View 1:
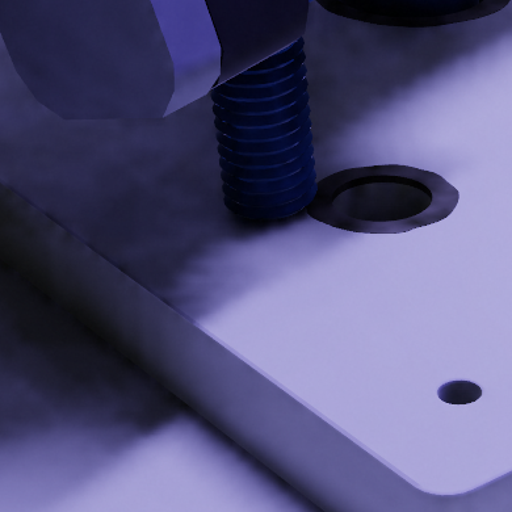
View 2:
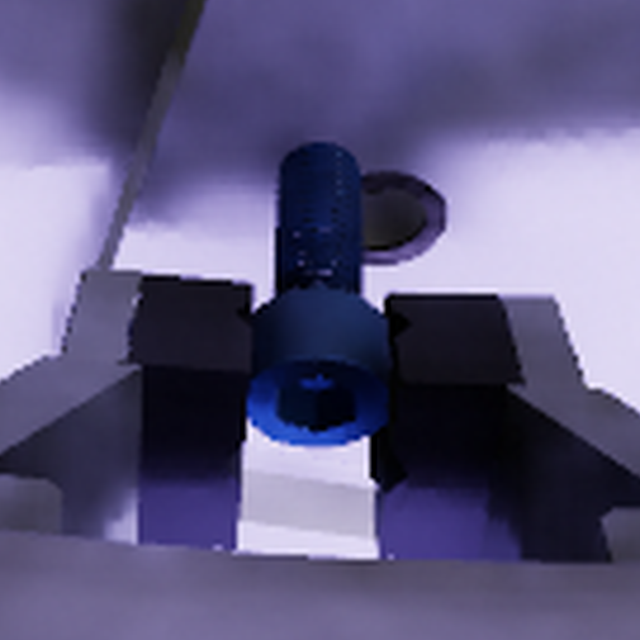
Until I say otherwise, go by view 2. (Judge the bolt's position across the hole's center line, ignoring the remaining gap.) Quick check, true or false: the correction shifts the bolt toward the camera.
False
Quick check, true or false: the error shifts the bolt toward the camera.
True
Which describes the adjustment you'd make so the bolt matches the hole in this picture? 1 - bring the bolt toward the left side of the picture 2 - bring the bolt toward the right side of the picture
2
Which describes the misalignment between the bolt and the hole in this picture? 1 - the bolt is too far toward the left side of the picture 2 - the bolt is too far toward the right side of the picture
1
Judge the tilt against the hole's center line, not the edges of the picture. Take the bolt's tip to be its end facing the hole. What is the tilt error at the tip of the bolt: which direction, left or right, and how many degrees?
Right, 3.7°
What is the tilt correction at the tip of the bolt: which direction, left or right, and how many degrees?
Left, 3.7°
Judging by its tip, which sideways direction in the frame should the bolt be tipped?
Left
